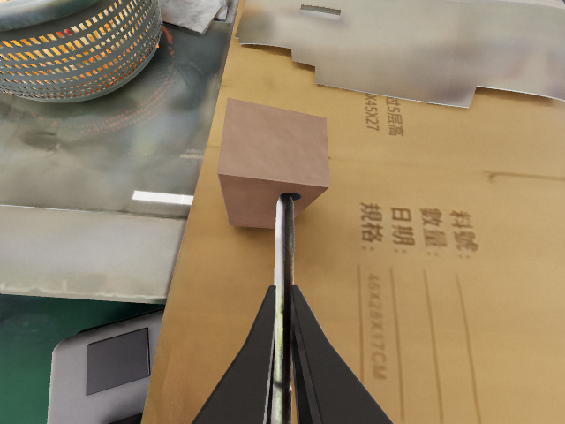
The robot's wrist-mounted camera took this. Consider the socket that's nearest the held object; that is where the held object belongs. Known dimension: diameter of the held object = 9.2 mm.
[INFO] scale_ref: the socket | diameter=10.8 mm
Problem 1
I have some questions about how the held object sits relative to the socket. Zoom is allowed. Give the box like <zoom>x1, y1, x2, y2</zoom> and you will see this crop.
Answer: <zoom>230, 190, 330, 290</zoom>
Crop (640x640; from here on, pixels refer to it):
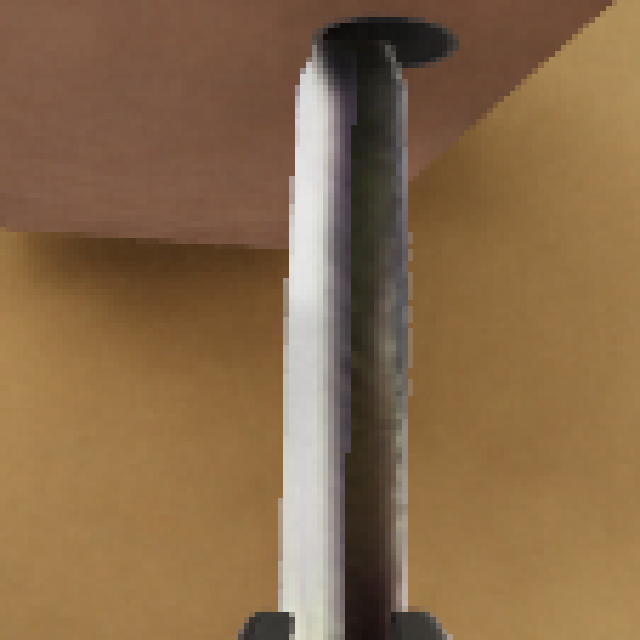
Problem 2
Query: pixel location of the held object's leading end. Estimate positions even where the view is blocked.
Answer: [353, 38]
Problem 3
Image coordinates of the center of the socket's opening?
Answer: [384, 44]
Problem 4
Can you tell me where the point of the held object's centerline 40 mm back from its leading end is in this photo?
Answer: [343, 569]
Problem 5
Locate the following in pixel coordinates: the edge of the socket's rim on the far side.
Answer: [383, 67]
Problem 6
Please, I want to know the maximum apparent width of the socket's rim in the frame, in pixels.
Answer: 134 px
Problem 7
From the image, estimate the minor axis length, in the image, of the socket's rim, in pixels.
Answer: 50 px
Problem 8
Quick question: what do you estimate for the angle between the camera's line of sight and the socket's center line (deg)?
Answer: 68°
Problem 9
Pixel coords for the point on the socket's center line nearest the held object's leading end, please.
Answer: [384, 59]
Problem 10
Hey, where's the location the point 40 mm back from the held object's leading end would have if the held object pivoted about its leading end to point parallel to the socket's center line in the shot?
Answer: [341, 587]
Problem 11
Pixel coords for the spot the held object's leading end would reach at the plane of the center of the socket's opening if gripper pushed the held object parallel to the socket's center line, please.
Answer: [353, 22]
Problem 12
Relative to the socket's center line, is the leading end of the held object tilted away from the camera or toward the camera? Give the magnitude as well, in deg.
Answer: toward, 11°
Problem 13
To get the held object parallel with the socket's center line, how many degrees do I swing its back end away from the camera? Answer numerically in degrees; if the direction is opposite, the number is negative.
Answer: -11
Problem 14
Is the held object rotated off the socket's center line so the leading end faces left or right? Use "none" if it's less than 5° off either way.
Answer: none
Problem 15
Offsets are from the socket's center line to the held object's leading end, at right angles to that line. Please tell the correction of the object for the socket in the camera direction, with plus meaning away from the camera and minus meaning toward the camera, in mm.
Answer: +4.4 mm
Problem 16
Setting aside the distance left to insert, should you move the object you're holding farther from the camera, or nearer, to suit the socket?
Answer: Farther
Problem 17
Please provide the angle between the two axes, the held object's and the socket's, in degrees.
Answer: 11°
